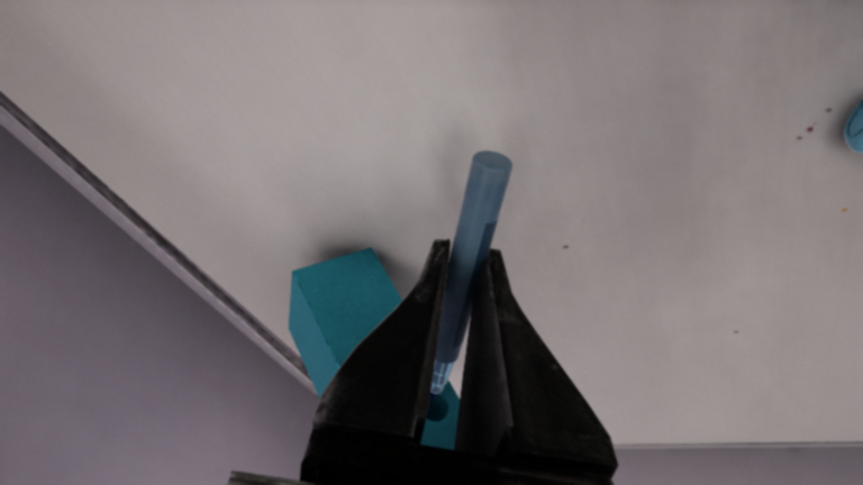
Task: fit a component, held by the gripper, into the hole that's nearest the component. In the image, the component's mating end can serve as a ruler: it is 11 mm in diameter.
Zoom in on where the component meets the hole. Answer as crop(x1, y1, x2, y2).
crop(380, 330, 500, 450)
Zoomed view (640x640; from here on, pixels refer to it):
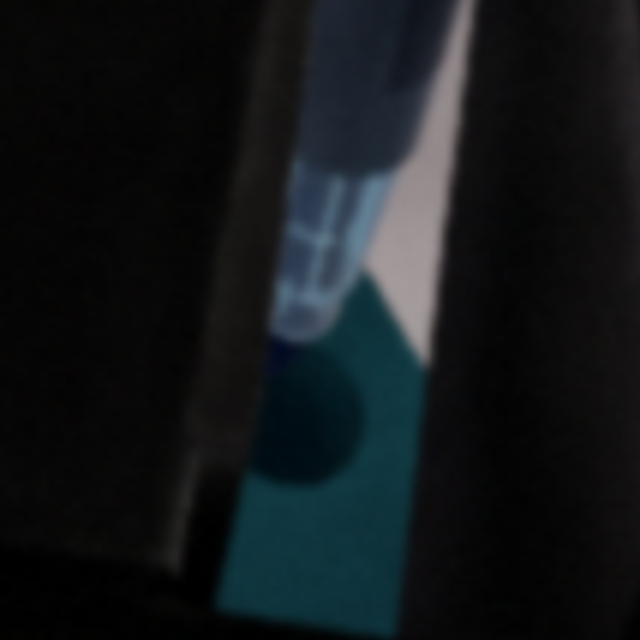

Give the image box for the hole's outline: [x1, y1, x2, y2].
[217, 338, 365, 486]

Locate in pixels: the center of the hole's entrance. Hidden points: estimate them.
x=291, y=411

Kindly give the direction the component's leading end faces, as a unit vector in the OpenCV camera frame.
[-0.16, 0.80, 0.58]

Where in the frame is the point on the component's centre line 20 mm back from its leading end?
x=326, y=183

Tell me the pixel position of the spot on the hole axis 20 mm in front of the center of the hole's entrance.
x=360, y=309

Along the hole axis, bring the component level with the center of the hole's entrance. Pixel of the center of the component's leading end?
x=258, y=397

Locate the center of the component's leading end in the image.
x=281, y=361

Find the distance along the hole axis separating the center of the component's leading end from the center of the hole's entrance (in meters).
0.0073

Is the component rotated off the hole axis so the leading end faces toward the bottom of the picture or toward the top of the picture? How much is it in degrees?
15° down

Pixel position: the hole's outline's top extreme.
x=291, y=338

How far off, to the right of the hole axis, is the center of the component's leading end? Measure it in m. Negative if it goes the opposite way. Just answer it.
-0.0026

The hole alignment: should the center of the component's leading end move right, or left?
right

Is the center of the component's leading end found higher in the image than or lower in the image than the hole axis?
higher
